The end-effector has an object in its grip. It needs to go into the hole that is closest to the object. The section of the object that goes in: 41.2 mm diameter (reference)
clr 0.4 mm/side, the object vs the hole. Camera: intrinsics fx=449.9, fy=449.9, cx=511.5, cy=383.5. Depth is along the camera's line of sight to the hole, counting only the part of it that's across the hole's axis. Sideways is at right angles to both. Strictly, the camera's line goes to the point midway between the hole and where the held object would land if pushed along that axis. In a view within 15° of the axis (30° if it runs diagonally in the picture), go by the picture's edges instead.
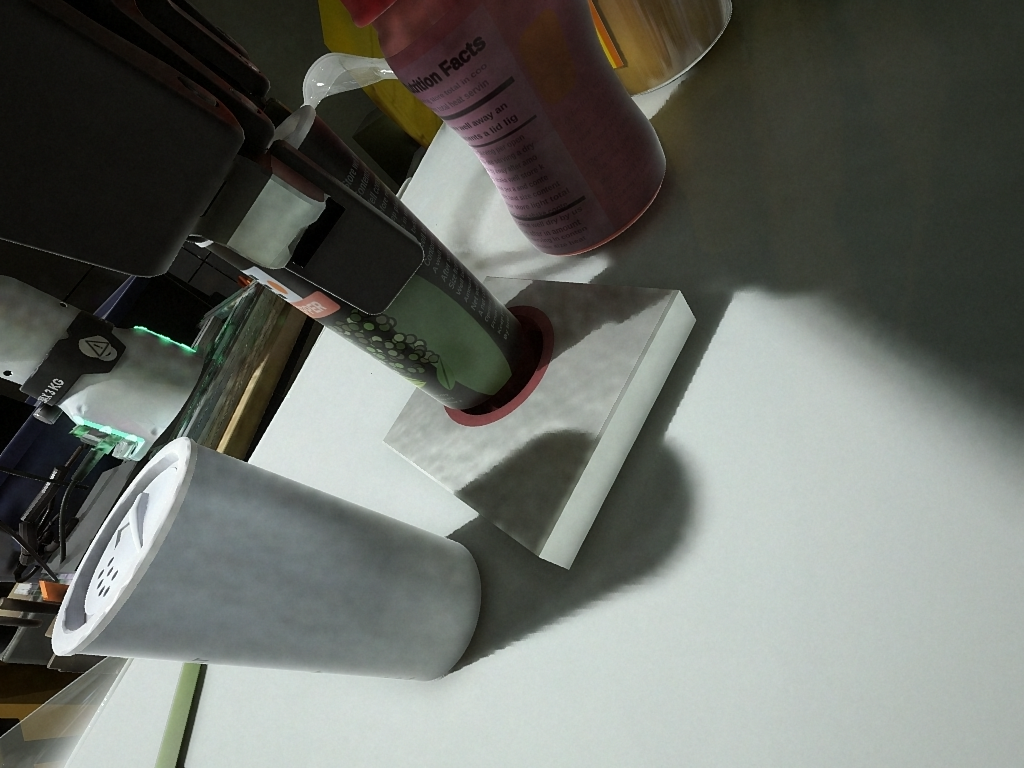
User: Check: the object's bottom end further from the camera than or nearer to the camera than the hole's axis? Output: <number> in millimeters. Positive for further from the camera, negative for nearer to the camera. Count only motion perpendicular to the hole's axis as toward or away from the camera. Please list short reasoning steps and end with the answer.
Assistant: Leading end at [477, 359], hole at [494, 362]
Gap along the axis ≈ 2.6 mm
Pushed straight in, it lands at [481, 362]
Its miss has a component of 9.3 px further from the camera
Scale that way ≈ 1.64 px/mm
Offset = 9.3 / 1.64 = 5.7 mm
So: 5.7
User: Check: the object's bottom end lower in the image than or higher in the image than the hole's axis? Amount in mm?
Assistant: Lower, 2.9 mm
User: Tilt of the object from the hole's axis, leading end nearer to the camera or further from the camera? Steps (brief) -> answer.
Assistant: Leading end at [477, 359]
30 mm back along its center line: [420, 312]
If it were straight, that would be at [418, 311]
The difference has a component of 1.3 px nearer to the camera
At about 1.42 px/mm, that's 1.3 / 1.42 = 0.9 mm
Its rear end leans asin(0.9 / 30) = 2° that way, so its leading end points further from the camera
So: Further
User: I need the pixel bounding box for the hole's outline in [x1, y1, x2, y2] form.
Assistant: [450, 315, 542, 415]
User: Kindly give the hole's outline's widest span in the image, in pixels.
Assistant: 116 px
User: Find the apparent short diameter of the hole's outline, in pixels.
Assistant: 71 px
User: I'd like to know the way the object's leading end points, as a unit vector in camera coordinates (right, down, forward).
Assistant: [0.56, 0.47, 0.68]
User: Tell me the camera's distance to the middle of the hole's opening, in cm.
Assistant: 16.3 cm
